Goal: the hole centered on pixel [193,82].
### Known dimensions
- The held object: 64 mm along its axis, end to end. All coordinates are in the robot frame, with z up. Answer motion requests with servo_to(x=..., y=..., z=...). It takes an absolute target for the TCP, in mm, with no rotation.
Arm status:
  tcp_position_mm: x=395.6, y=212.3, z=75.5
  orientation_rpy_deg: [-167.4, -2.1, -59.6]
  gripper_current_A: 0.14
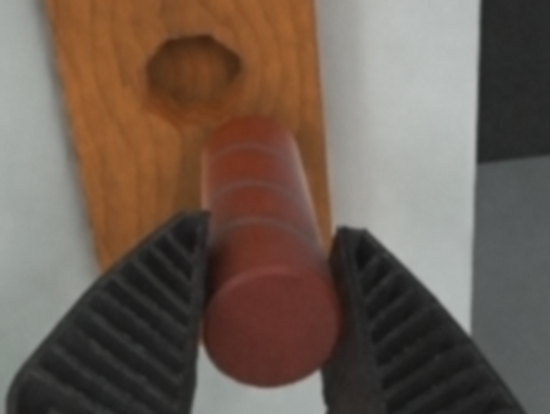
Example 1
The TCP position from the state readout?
x=395.6, y=212.3, z=75.5
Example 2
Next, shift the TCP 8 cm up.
servo_to(x=395.6, y=212.3, z=155.5)
